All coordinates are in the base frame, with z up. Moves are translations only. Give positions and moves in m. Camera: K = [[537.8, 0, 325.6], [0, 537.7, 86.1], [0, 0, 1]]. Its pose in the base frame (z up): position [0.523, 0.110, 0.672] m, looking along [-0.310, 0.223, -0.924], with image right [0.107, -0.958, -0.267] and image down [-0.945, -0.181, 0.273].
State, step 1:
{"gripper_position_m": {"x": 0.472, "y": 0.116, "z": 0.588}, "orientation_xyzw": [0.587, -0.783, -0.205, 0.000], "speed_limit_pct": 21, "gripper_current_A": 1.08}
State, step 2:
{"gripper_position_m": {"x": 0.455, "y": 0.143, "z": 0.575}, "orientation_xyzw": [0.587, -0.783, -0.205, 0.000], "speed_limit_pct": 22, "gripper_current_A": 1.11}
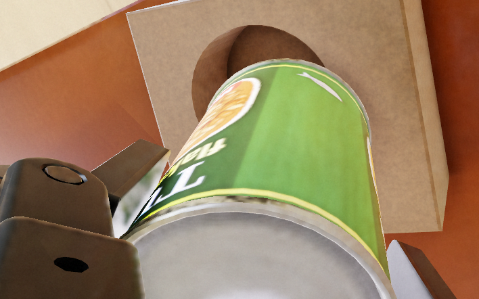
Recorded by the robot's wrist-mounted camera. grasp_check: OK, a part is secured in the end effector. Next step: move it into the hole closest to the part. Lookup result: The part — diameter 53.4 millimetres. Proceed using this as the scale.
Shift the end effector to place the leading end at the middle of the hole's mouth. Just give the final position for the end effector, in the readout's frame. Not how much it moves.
{"x": 0.459, "y": 0.159, "z": 0.558}
